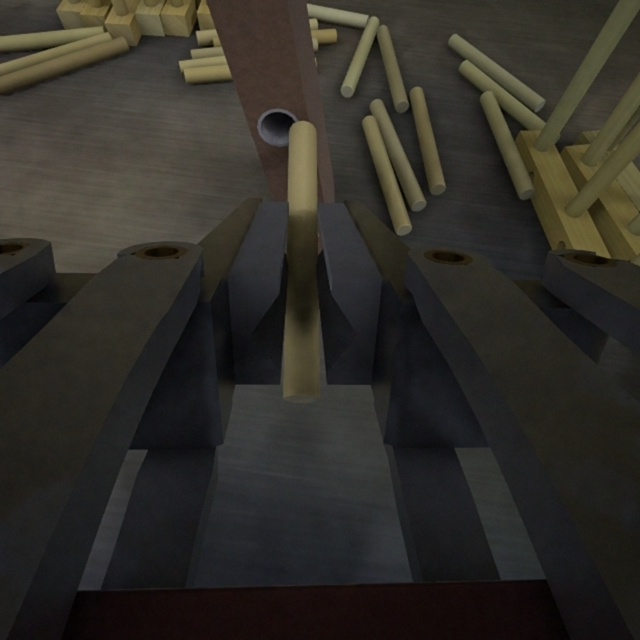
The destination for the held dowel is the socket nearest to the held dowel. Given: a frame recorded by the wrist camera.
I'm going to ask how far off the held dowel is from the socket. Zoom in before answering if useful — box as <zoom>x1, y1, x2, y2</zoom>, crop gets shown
<zoom>220, 100, 350, 230</zoom>
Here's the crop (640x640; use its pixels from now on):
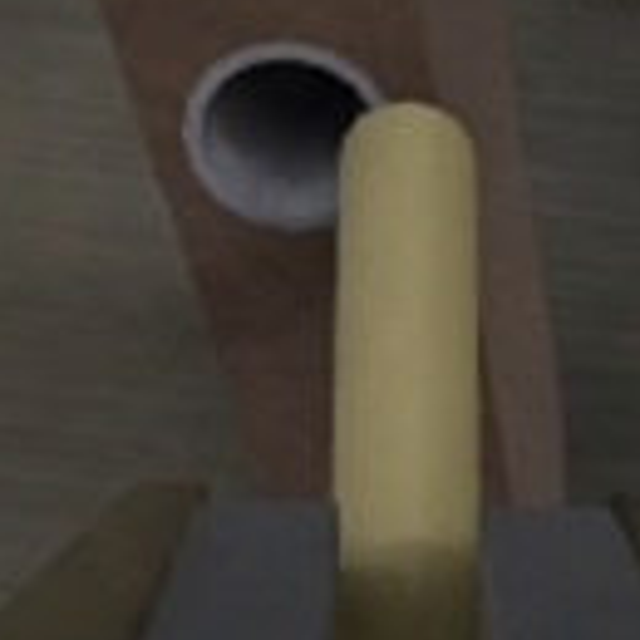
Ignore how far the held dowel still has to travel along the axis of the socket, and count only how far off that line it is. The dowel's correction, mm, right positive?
-8 mm
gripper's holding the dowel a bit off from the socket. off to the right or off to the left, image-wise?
to the right
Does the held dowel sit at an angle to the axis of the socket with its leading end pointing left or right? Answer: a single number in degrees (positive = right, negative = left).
-1
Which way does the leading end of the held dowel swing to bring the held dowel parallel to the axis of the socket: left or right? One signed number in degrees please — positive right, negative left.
1
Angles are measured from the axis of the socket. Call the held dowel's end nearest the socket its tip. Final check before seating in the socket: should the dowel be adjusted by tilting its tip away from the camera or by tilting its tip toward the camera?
It should be adjusted by tilting its tip 4° away from the camera.
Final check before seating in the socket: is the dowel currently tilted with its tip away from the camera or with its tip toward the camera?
It is tilted with its tip 4° toward the camera.
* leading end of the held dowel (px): [408, 155]
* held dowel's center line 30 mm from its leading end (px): [406, 497]
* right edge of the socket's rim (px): [381, 147]
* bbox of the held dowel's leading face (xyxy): [340, 98, 475, 208]
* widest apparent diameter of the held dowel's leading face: 134 px
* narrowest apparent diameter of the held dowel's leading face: 109 px
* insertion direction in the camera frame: [-0.01, -0.88, 0.47]
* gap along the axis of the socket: 0.002 m
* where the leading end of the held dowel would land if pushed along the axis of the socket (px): [408, 136]
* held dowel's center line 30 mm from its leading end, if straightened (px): [403, 473]
